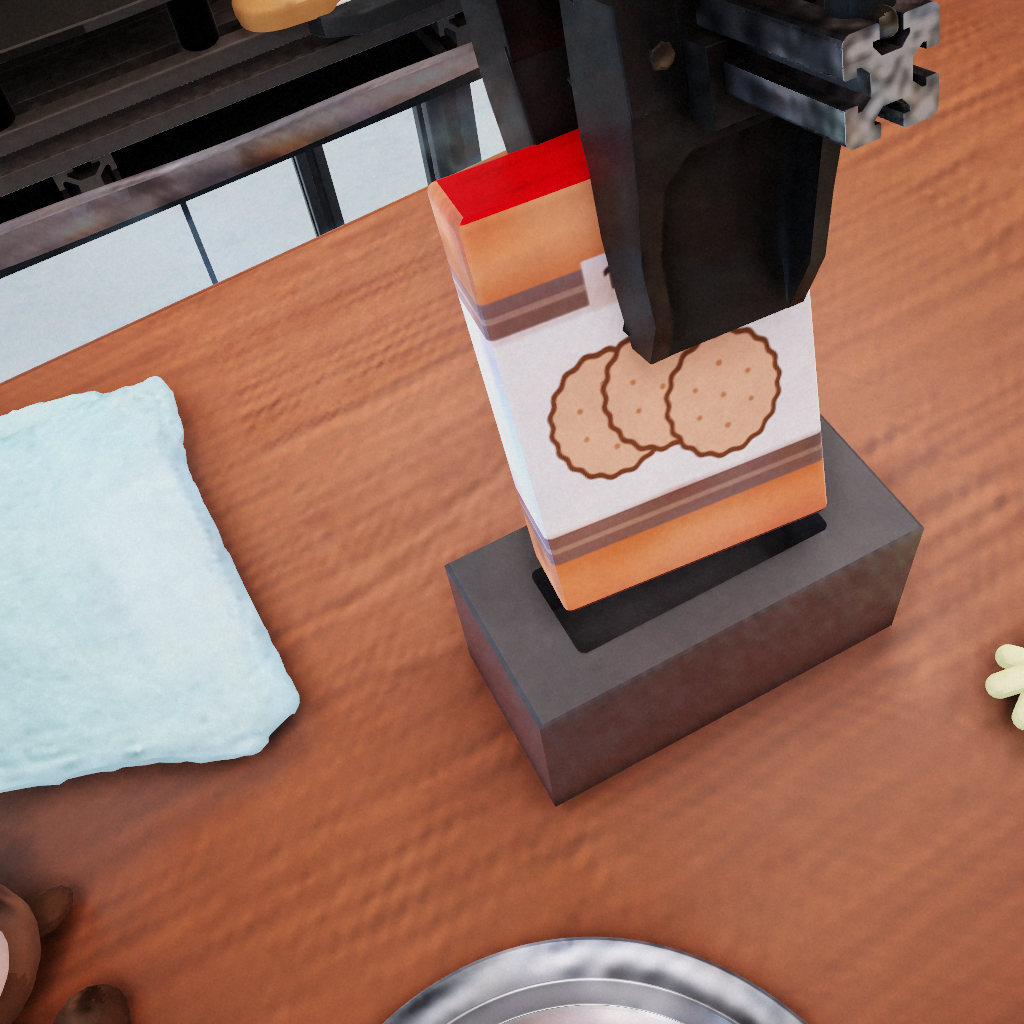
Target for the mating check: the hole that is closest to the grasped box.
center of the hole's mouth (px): [679, 550]
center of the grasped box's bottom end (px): [679, 534]
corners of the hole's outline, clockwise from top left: [528, 573], [768, 454], [830, 527], [580, 655]
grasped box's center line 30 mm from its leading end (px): [653, 393]
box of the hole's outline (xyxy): [528, 454, 830, 655]
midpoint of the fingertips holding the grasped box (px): [666, 282]
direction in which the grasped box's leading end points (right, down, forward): [0.23, 0.74, 0.63]
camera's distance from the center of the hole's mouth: 20.6 cm
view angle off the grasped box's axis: 48.2 deg
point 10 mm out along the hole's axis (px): [680, 518]
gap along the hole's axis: 4 mm
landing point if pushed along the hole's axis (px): [679, 547]
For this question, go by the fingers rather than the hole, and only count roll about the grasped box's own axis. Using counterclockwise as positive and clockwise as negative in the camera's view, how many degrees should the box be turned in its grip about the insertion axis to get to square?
+6.0°
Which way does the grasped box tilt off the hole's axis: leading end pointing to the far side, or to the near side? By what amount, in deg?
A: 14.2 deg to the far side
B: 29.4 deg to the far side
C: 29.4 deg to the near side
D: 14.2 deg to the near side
D
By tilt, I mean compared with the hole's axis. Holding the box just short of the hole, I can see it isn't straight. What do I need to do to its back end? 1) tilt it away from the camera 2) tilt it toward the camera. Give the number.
2
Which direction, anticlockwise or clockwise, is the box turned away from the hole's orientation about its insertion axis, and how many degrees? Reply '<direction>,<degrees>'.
clockwise,6.7
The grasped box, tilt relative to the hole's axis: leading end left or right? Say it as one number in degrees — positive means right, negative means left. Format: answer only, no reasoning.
9.0
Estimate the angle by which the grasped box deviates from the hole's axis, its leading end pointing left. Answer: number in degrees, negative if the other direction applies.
-9.0
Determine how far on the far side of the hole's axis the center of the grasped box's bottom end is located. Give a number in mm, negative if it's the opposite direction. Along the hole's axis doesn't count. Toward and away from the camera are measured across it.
1
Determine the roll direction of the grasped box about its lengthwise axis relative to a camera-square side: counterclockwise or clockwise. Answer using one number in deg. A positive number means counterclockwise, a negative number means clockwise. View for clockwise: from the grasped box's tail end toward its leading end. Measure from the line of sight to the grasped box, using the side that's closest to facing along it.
17.1
